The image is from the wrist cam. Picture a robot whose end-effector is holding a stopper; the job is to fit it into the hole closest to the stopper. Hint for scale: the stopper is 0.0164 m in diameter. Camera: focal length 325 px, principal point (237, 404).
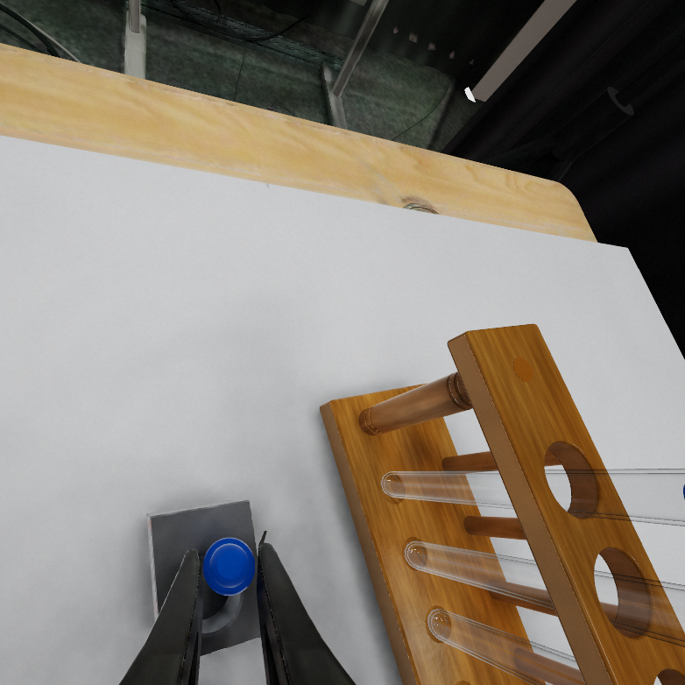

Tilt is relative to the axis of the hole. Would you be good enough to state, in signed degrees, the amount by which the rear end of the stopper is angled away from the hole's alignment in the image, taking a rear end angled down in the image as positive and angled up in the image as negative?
-10°
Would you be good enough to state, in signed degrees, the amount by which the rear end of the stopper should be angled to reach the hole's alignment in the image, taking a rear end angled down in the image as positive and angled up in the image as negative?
+10°
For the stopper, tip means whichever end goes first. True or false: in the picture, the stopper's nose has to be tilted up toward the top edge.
True
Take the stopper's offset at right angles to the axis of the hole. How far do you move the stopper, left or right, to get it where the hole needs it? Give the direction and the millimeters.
5.5 mm left
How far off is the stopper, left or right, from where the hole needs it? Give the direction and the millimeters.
5.5 mm right
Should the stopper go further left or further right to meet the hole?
left
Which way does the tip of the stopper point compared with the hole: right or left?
Right
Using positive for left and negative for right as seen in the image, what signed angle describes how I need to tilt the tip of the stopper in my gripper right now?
14°
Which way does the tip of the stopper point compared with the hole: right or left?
Right
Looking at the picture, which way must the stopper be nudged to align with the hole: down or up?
Down
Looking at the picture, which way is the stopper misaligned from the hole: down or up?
Up
